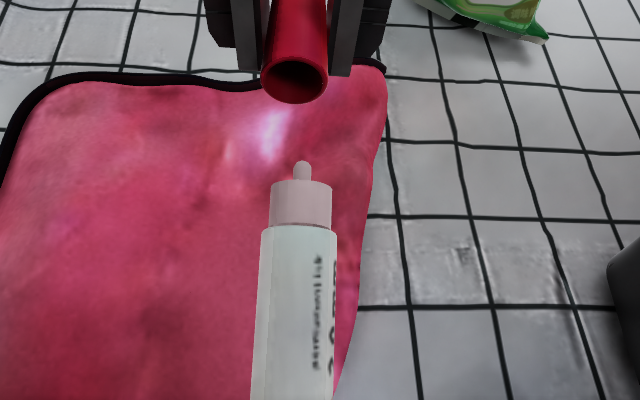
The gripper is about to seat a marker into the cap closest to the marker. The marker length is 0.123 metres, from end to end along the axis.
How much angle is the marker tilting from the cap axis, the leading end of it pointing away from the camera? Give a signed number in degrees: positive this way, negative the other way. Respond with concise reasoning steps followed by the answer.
If it were straight, the marker would be seen about 55° from end-on
It's seen about 70° from end-on
Its rear end leans 70 - 55 = 15° away from the camera, so its leading end points toward the camera
Answer: -15
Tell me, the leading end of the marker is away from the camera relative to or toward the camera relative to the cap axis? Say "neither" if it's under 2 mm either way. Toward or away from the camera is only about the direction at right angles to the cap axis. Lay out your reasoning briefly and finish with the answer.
Leading end at (302,161), cap at (293,82)
Gap along the axis ≈ 25.1 mm
Pushed straight in, it lands at (306,73)
Its miss has a component of 9.9 px toward the camera
Scale that way ≈ 3.06 px/mm
Offset = 9.9 / 3.06 = 3.2 mm
Answer: toward
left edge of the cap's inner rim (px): (264,80)
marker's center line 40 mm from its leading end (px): (293,363)
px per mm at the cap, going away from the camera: 3.0
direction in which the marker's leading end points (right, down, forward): [0.03, -0.96, 0.27]
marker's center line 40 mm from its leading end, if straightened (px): (294,358)
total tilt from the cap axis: 15 deg
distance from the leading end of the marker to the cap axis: 4.3 mm
